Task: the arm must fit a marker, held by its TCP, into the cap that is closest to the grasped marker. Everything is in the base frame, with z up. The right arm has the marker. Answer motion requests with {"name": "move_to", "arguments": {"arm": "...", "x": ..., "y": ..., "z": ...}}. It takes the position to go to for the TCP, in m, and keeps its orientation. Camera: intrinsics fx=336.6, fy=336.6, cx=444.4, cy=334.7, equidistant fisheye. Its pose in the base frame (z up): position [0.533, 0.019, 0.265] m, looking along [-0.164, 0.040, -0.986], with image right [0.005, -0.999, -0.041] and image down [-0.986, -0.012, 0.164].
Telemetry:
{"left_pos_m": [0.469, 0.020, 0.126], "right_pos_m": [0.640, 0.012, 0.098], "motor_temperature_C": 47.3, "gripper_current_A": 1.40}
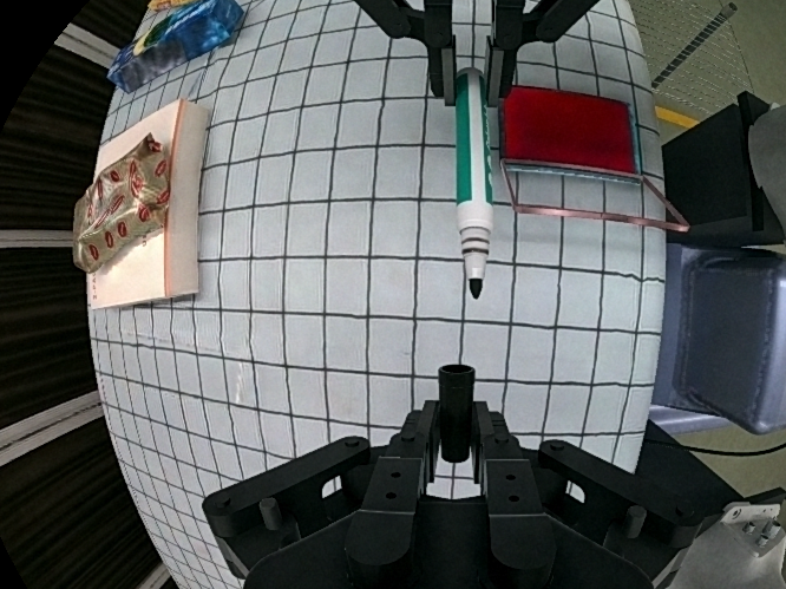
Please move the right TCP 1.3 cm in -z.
{"name": "move_to", "arguments": {"arm": "right", "x": 0.640, "y": 0.012, "z": 0.085}}
